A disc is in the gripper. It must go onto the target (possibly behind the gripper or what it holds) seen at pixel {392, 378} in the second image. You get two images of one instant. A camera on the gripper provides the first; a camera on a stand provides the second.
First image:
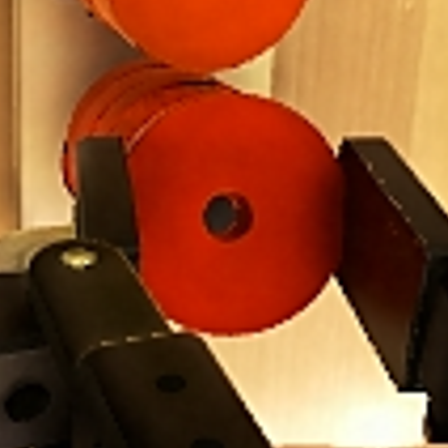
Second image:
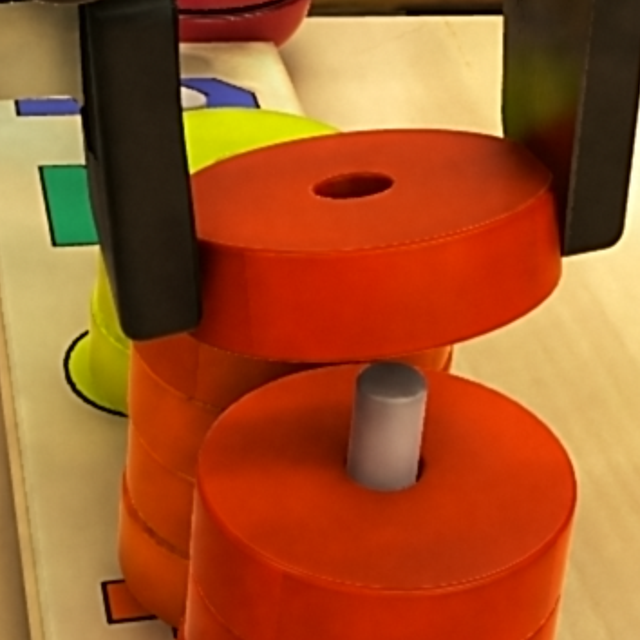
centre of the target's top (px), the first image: (217, 215)
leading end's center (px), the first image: (219, 211)
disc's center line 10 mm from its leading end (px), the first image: (231, 216)
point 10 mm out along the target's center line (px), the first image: (236, 233)
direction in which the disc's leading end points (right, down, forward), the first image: [-0.06, -0.10, 0.99]
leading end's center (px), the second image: (368, 286)
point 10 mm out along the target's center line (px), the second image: (402, 287)
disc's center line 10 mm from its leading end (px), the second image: (360, 185)
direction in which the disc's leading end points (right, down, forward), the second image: [0.05, 0.98, 0.21]
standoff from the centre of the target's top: 8.2 mm
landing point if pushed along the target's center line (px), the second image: (360, 360)
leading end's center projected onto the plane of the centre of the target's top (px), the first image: (205, 196)

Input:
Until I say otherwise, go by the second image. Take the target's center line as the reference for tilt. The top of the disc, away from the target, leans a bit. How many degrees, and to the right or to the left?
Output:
10° to the left

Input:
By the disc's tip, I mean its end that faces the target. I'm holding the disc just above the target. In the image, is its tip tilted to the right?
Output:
Yes

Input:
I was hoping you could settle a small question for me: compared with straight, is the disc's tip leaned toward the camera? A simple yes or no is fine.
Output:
Yes

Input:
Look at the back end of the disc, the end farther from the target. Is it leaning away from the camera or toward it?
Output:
Away

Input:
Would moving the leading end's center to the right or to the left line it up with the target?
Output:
right

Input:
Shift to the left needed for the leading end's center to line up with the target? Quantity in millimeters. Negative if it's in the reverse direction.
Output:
-3.2

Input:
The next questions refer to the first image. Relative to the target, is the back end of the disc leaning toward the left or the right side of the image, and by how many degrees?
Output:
Toward the left side, 7 degrees

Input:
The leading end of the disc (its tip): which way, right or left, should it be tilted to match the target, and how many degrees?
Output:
Left, 7°
